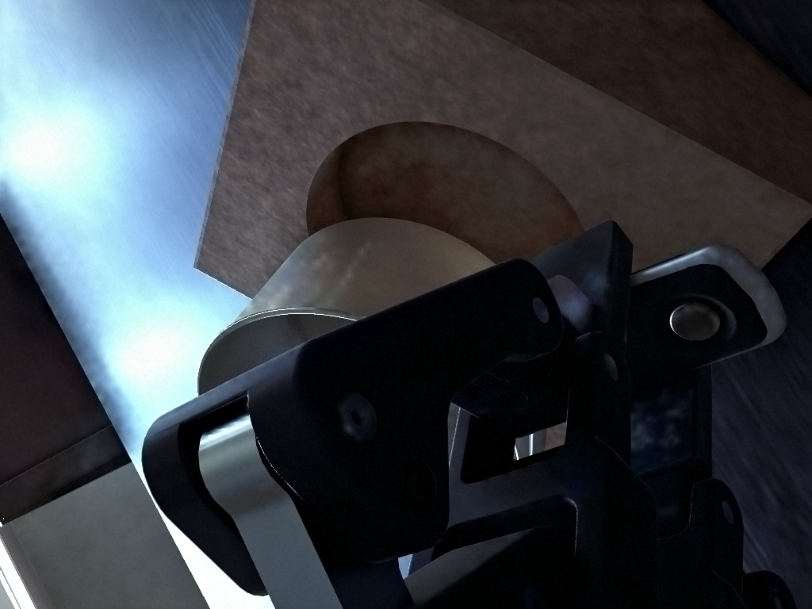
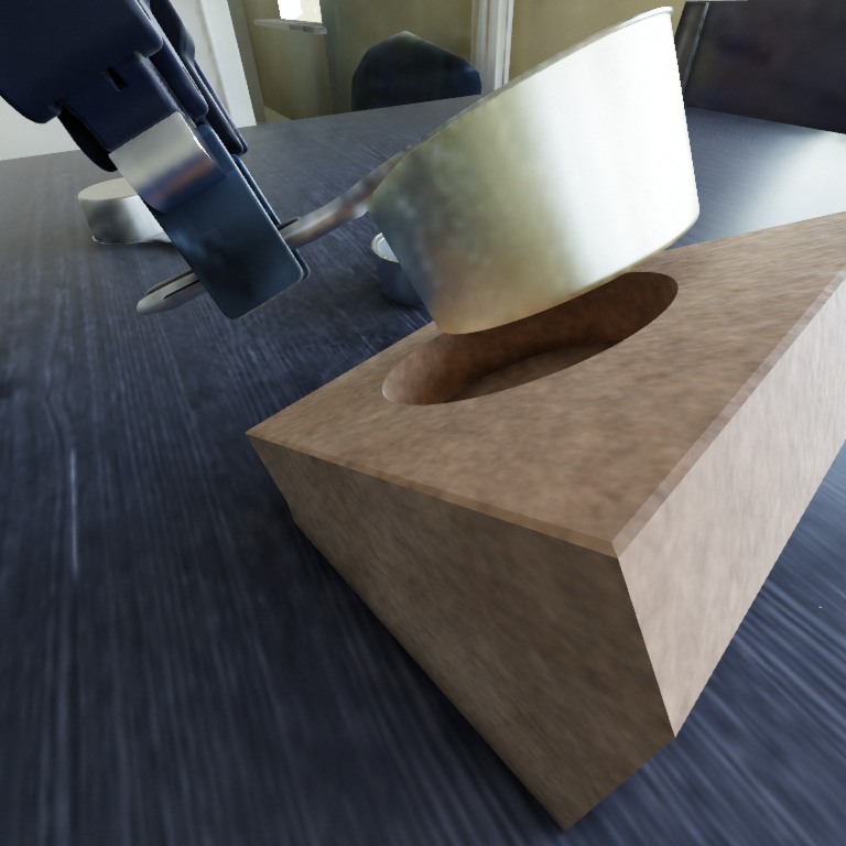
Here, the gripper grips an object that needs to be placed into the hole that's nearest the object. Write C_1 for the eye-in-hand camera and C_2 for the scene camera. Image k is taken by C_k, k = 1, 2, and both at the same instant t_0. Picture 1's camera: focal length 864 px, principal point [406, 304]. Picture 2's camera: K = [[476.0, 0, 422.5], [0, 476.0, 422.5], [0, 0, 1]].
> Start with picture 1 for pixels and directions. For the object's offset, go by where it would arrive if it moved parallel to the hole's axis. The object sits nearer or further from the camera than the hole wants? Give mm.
Further, 24.1 mm.

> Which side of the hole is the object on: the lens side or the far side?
the far side

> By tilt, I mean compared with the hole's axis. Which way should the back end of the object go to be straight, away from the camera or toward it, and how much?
Away from the camera, 3 degrees.

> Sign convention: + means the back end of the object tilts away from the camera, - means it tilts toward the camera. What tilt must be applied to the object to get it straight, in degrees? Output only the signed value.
+3

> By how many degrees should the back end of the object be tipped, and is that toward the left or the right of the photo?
3°, toward the left.

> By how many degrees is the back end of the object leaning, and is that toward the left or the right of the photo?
3°, toward the right.

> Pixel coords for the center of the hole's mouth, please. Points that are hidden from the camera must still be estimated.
[442, 256]

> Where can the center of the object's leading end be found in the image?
[406, 326]

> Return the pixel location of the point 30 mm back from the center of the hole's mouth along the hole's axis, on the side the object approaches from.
[404, 327]

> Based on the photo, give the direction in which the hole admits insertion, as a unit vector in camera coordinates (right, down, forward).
[0.36, -0.64, 0.68]

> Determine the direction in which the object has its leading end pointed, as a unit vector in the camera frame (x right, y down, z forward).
[0.30, -0.63, 0.72]

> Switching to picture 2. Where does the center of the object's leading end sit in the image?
[555, 274]

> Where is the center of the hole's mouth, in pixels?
[515, 332]

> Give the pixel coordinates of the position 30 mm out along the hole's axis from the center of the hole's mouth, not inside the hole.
[479, 227]

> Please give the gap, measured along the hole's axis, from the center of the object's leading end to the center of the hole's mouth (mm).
7.9 mm

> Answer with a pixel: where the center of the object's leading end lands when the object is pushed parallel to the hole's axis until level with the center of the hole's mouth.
[563, 298]

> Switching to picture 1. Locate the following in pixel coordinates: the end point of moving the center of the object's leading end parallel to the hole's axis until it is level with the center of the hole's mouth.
[415, 309]
